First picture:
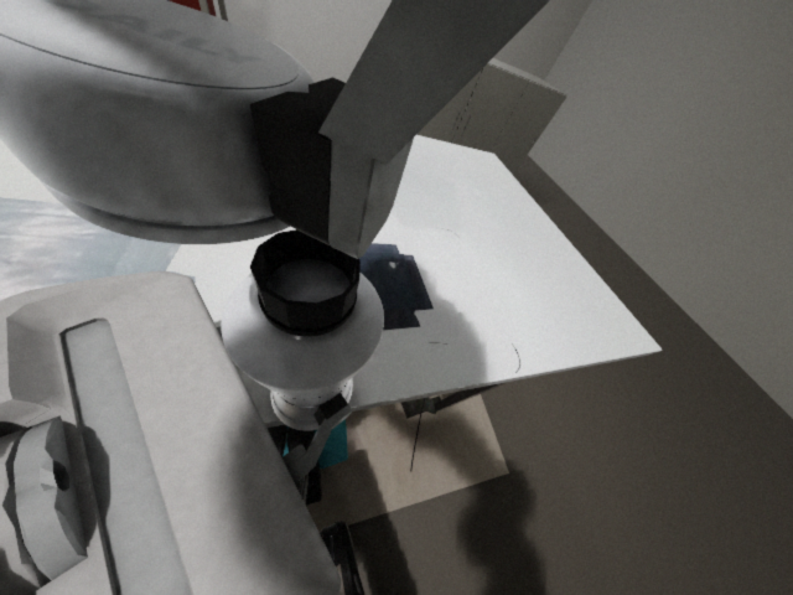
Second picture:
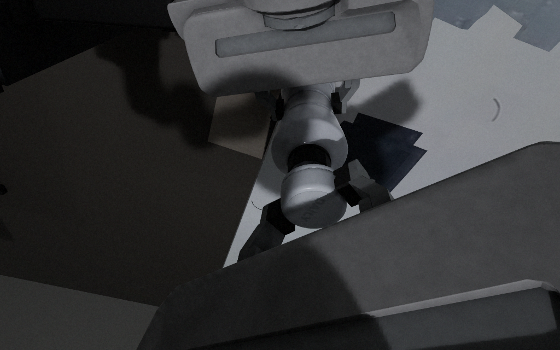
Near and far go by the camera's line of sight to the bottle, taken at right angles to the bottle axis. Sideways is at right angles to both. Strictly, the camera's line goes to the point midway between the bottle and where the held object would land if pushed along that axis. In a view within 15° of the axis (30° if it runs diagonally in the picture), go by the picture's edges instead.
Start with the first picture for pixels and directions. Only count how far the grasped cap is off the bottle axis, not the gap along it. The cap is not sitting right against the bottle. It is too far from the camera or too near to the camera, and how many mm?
Too near to the camera, by 2 mm.
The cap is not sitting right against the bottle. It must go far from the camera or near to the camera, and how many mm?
Far from the camera, by 2 mm.
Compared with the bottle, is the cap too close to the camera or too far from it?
Too close
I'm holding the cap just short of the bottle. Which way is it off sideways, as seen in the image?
Left.
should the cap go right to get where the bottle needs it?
yes
